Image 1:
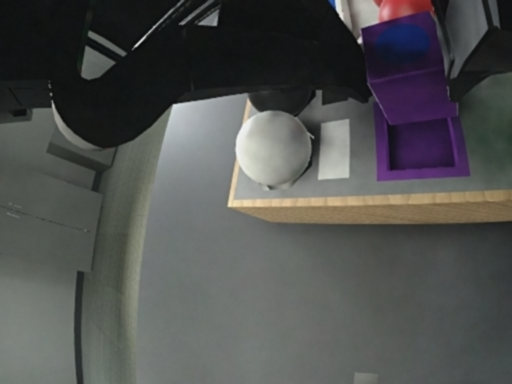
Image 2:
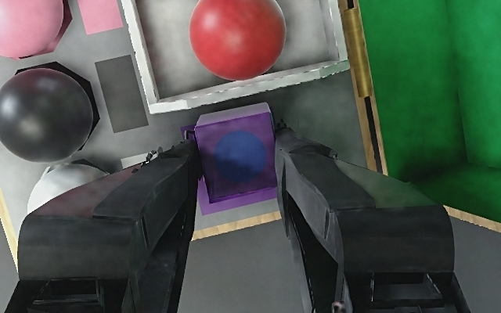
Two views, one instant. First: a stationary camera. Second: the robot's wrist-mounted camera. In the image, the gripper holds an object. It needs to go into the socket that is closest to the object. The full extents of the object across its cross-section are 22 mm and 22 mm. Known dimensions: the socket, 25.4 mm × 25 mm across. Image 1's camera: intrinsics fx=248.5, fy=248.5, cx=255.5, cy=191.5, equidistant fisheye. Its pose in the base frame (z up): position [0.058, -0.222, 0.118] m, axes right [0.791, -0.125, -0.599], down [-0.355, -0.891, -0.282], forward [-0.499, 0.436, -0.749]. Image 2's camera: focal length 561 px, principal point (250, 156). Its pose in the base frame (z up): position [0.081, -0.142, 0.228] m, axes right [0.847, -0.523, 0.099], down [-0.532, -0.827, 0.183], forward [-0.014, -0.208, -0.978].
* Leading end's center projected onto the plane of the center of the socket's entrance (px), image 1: (421, 112)
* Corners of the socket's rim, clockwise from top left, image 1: (382, 107), (447, 100), (458, 166), (385, 170)
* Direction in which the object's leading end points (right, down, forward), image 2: [-0.02, -0.22, 0.97]
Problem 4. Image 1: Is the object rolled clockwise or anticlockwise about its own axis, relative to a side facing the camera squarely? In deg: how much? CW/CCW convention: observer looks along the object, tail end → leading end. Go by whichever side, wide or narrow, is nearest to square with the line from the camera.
Clockwise, 3.9°
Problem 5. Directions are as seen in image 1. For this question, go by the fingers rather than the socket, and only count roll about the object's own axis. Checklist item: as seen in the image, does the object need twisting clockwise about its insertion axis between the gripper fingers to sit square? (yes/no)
Yes
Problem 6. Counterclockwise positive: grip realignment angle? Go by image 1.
-9.8°
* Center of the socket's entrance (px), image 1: (419, 134)
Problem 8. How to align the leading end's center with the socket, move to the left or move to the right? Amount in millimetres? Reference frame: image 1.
Left, 1.8 mm
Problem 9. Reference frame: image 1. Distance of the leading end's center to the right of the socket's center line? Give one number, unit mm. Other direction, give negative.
1.8
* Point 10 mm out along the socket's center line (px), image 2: (238, 167)
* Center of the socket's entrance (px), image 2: (236, 161)
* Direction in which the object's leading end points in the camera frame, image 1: [0.67, 0.26, 0.70]
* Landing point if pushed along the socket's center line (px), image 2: (237, 136)
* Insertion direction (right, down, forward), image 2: [-0.10, -0.18, 0.98]
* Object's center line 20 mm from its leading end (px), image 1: (403, 47)
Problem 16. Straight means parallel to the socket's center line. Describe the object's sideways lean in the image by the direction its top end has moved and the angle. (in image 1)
Left, 4.8°
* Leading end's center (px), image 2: (239, 141)
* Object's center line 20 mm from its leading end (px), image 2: (240, 155)
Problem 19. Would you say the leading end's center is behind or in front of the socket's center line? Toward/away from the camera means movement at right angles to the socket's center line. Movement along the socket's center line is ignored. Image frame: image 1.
Behind
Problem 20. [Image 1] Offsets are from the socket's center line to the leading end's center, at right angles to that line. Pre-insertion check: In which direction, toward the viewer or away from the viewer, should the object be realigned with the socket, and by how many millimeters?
Toward the viewer, 8.7 mm
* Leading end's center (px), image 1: (418, 91)
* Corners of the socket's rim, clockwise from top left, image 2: (192, 134), (265, 118), (279, 188), (208, 203)
